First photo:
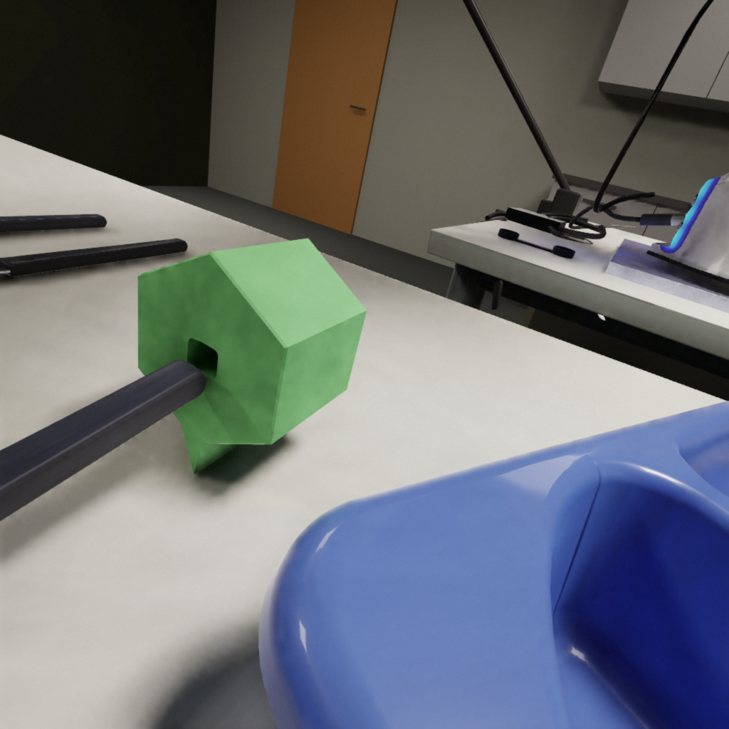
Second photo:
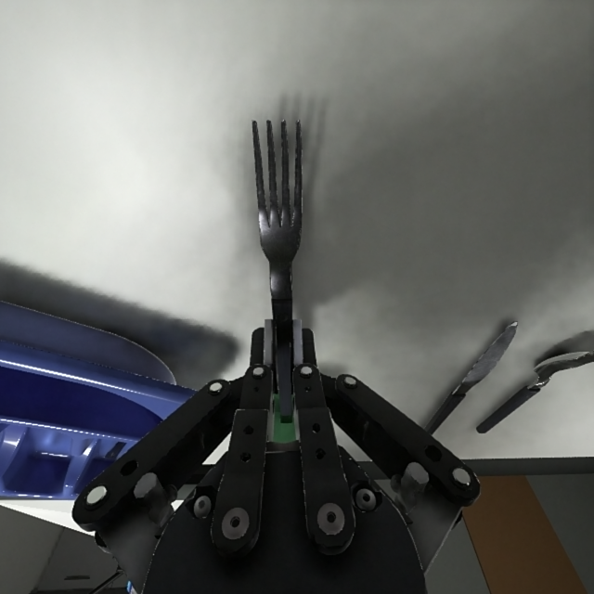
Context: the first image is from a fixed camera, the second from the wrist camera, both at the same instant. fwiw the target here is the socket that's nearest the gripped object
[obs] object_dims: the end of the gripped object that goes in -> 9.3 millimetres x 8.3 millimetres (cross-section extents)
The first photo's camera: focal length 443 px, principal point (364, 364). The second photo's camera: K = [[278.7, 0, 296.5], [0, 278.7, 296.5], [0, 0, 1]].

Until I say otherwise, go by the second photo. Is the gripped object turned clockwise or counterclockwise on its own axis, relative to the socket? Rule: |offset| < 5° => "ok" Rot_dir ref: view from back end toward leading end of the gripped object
ok

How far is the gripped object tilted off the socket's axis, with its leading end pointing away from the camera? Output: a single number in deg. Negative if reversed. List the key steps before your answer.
If it were straight, the gripped object would be seen about 24° from end-on
It's seen about 32° from end-on
Its back end leans 32 - 24 = 8° away from the camera, so its leading end points toward the camera
So: -8

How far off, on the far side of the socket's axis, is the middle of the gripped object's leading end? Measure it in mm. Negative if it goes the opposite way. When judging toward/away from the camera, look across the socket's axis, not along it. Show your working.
The second photo: leading end at (286, 412), socket at (286, 417)
The first photo: leading end at (195, 373), socket at (202, 359)
Let g be the gap along the axis, d the offset away from the second photo's camera, and s the offset to the right in the second photo
s ≈ 0.2 mm
In the second photo it looks 3.9 mm out along the axis: 0.38 g + 0.92 d = 3.9
In the first photo it looks 2.8 mm out along the axis: 0.78 g + 0.36 d + 0.51 s = 2.8
Solving: g = 1.9 mm, d = 3.5 mm
So: +3.5
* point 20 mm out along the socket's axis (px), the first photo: (131, 387)
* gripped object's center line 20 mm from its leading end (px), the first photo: (125, 413)
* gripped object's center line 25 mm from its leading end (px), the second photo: (285, 393)
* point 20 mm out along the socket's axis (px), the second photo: (285, 406)
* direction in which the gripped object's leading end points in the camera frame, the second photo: [0.00, 0.81, 0.59]
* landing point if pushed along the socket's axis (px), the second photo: (286, 413)
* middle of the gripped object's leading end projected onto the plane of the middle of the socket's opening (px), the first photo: (201, 370)

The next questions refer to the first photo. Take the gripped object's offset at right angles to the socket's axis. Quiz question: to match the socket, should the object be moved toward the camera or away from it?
Toward it

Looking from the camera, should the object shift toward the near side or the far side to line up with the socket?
Near side

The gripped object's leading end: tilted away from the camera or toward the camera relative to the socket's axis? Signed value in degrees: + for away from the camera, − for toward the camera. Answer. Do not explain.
-5

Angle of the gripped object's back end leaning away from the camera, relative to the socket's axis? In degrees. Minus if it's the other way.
+5
